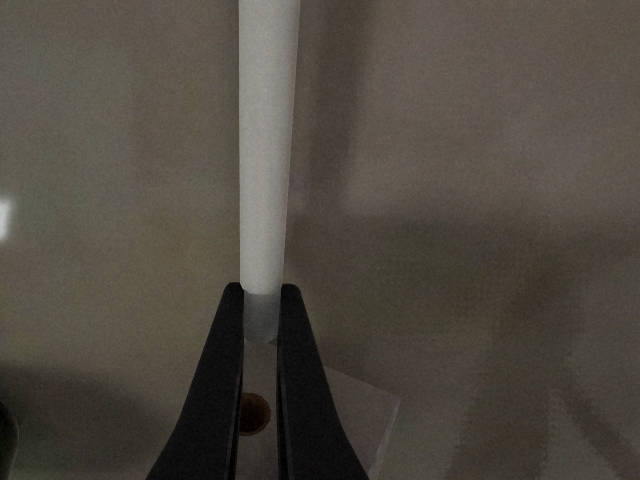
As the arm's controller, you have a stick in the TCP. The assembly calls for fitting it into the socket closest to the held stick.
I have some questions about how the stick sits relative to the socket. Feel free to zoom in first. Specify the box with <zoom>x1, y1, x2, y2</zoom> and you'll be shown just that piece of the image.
<zoom>140, 200, 420, 480</zoom>
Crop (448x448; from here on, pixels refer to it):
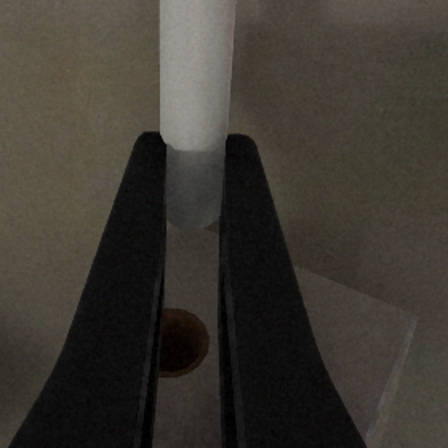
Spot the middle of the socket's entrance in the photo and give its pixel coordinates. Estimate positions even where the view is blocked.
(169, 342)
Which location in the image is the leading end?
(191, 207)
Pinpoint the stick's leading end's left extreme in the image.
(160, 208)
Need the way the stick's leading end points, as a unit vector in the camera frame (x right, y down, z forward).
[-0.08, 0.72, 0.69]
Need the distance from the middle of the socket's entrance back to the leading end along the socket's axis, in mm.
32.1 mm
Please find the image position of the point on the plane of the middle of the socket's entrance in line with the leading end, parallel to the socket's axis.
(190, 341)
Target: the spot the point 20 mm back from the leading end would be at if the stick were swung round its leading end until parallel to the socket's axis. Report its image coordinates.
(193, 98)
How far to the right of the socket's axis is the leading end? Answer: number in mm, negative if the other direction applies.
+3.0
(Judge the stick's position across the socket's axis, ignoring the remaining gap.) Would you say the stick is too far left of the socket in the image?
No
